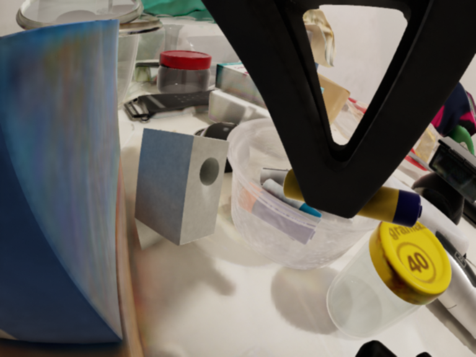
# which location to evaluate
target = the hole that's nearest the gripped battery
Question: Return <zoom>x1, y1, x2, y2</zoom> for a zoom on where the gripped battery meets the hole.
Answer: <zoom>190, 0, 440, 250</zoom>
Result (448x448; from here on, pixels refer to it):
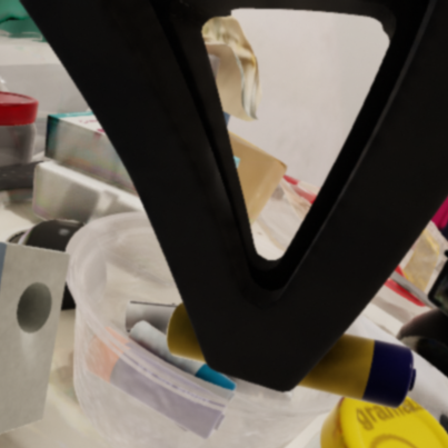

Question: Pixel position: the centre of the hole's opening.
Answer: (35, 307)

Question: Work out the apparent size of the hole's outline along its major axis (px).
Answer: 52 px

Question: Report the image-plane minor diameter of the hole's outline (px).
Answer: 33 px

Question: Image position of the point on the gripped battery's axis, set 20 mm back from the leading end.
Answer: (285, 351)

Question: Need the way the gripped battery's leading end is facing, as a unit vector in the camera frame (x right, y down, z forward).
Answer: [-0.81, -0.19, 0.56]

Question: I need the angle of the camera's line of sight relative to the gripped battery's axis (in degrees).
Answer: 68.5°

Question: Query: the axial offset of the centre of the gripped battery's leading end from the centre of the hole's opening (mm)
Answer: 28.1 mm

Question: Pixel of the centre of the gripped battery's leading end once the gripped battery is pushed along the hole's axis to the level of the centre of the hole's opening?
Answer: (54, 295)

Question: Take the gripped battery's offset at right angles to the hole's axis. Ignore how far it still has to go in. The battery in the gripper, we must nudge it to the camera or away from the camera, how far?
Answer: To the camera, 5.0 mm.

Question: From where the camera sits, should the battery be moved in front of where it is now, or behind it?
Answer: in front

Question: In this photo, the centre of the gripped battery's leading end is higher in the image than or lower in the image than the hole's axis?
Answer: higher

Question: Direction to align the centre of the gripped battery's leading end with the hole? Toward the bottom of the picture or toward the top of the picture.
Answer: down

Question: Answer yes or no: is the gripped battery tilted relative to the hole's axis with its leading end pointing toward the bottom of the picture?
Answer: yes

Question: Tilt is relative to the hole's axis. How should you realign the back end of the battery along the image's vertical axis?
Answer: Tilt it down

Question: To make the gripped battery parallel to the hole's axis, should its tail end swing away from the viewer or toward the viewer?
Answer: away
